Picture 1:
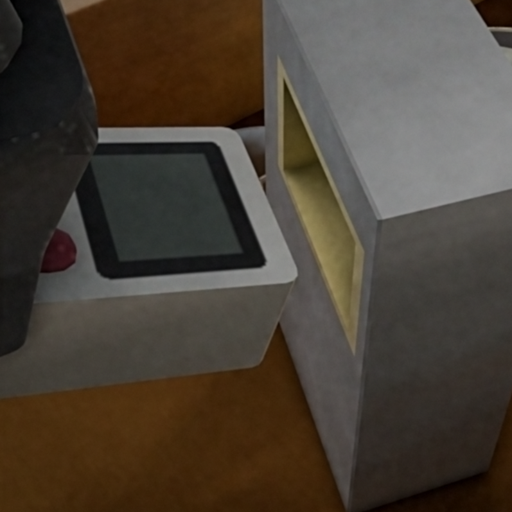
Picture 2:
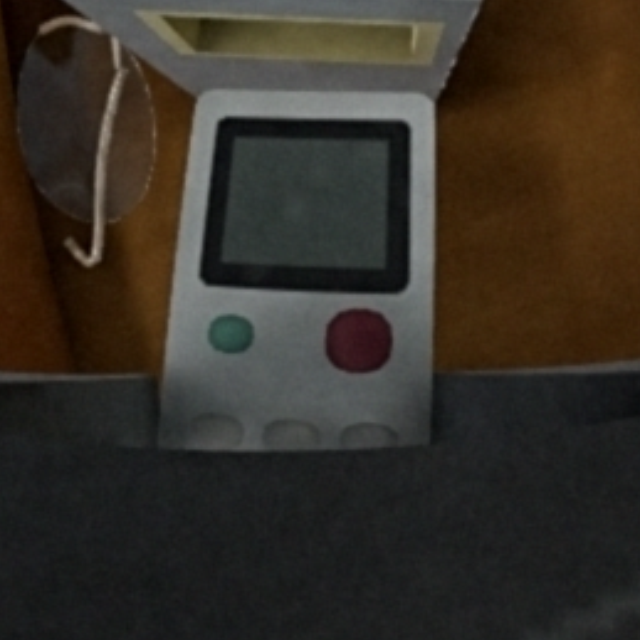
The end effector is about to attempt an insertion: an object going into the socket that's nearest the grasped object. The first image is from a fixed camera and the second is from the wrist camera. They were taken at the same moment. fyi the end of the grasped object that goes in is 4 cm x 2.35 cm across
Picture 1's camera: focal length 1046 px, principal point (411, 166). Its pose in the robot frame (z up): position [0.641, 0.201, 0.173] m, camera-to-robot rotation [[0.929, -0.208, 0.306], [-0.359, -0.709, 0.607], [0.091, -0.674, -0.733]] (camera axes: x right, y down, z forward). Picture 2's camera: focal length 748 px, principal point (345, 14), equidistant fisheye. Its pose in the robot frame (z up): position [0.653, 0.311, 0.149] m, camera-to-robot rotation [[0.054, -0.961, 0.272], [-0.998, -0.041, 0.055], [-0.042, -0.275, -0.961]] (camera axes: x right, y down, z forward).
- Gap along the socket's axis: 14.5 mm
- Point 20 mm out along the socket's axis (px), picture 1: (215, 225)
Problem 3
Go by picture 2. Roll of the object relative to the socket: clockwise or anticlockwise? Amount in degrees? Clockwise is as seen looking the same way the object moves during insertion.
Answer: Anticlockwise, 1.5°
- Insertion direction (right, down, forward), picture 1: [0.93, -0.21, 0.31]
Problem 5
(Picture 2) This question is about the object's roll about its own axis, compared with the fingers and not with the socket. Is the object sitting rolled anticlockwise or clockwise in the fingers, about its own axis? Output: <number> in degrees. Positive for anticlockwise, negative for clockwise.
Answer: 7.5
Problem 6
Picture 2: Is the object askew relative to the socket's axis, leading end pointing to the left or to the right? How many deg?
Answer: Right, 0.5°
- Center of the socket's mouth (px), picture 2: (294, 40)
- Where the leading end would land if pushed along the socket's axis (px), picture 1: (323, 225)
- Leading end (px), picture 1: (251, 243)
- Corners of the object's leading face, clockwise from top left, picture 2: (200, 89), (431, 92), (425, 146), (226, 142)
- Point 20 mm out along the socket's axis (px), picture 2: (287, 148)
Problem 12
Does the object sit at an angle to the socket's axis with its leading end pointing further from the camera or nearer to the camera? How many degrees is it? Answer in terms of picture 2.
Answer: Further, 16.6°
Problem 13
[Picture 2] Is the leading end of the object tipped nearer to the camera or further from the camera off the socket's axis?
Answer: Further
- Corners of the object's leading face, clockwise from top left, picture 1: (236, 128), (301, 279), (266, 363), (209, 212)
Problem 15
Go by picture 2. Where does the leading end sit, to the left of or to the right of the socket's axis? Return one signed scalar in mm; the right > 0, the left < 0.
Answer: 5.6
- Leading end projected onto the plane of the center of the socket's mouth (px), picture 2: (324, 43)
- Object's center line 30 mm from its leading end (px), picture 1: (91, 253)
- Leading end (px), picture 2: (319, 120)
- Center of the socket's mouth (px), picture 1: (315, 202)
